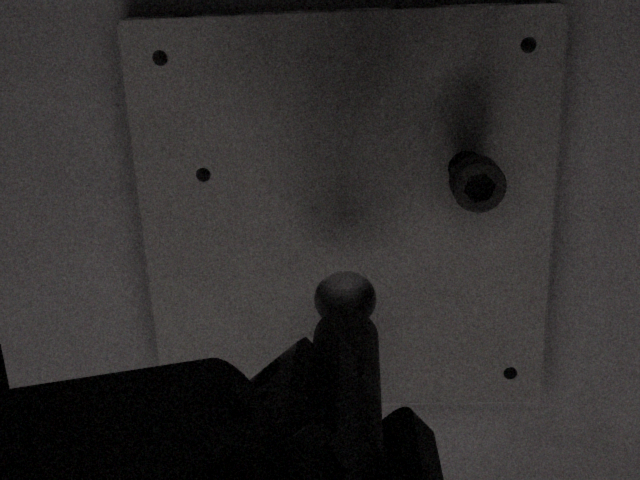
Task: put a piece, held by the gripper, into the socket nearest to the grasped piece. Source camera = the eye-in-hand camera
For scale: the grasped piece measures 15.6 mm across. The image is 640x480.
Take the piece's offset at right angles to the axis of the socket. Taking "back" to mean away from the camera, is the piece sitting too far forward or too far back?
too far forward
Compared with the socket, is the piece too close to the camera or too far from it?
Too close
